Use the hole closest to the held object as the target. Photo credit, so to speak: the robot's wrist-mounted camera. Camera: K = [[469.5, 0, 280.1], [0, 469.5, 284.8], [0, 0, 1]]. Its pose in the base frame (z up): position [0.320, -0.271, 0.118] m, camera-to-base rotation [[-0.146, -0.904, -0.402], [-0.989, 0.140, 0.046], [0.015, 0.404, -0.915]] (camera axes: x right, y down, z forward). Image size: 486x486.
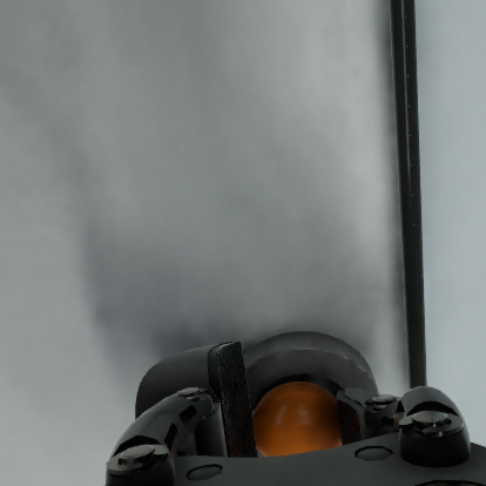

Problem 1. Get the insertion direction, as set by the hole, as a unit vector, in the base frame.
[0.00, 0.00, -1.00]
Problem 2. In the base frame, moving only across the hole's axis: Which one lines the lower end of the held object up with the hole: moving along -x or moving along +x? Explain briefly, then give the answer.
Move right ≈ 1.7 mm, along [-0.06, -1.00, 0.00]
Move to the far side ≈ 1.6 mm, along [-1.00, 0.06, 0.00]
x: 1.7 × -0.06 + 1.6 × -1.0 = -1.7 mm
=> -x
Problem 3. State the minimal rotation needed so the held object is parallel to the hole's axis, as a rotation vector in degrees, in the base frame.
[0, -1, 0]
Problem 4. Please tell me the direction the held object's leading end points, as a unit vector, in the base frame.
[-0.02, 0.01, -1.00]
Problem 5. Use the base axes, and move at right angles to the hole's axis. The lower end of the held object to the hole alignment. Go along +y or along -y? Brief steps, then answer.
Move right ≈ 1.7 mm, along [-0.06, -1.00, 0.00]
Move to the far side ≈ 1.6 mm, along [-1.00, 0.06, 0.00]
y: 1.7 × -1.0 + 1.6 × 0.06 = -1.6 mm
=> -y
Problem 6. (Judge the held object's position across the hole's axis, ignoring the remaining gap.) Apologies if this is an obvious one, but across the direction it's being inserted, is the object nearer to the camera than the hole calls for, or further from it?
nearer
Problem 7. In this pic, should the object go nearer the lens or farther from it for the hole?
Farther
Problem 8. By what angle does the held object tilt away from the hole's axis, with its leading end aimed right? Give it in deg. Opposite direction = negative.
0
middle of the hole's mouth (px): x=303, y=416
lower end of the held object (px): x=298, y=417
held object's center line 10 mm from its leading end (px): x=299, y=438
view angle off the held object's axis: 39°
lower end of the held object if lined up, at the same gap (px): x=303, y=421
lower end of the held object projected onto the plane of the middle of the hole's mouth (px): x=297, y=412
